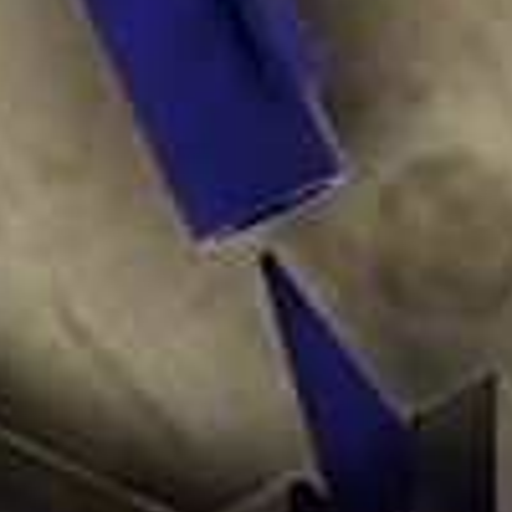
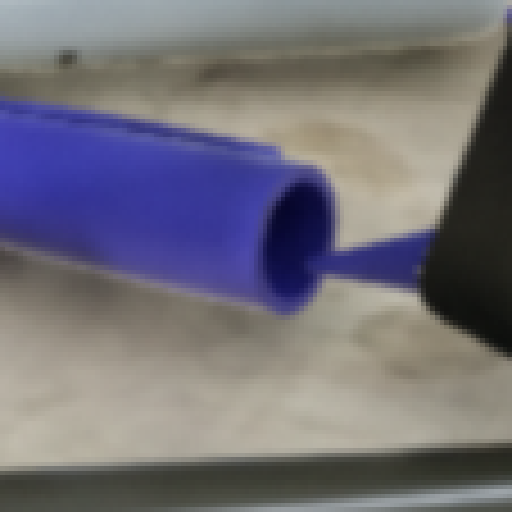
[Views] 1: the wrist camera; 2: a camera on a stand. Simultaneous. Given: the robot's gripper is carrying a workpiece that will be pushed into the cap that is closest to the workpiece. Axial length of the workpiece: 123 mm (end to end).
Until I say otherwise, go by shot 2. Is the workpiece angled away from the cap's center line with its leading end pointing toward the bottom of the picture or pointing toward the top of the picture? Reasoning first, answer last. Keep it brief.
Leading end at (307, 266)
10 mm back along its center line: (425, 262)
If it were straight, that would be at (422, 290)
The difference has a component of 27.7 px toward the top of the picture
At about 13.59 px/mm, that's 27.7 / 13.59 = 2.0 mm
Its back end leans asin(2.0 / 10) = 12° that way, so its leading end points toward the bottom of the picture
So: down
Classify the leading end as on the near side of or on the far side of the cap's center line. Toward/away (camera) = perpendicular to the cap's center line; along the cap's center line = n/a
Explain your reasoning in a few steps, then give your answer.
Shot 2: leading end at (307, 266), cap at (297, 240)
Shot 1: leading end at (263, 253), cap at (272, 211)
Let g be the gap along the axis, d the offset away from shot 2's camera, and s the offset downward in shot 2
s ≈ 1.8 mm
In shot 2 it looks 1.1 mm out along the axis: 0.86 g + 0.51 d = 1.1
In shot 1 it looks -1.8 mm across the axis (right is positive): 0.99 d - 0.12 s = -1.8
Solving: g = 2.2 mm, d = -1.6 mm
So: near side
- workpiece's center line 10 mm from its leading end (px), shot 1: (329, 382)
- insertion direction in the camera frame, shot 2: [-0.92, -0.19, 0.33]
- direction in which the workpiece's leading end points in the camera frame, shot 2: [-0.94, 0.02, 0.33]
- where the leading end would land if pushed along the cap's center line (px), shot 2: (281, 260)
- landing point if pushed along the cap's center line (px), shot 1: (249, 224)
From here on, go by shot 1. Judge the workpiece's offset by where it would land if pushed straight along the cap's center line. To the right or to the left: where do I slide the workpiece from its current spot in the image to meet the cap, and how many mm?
To the right, 1.8 mm
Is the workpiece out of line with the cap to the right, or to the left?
left
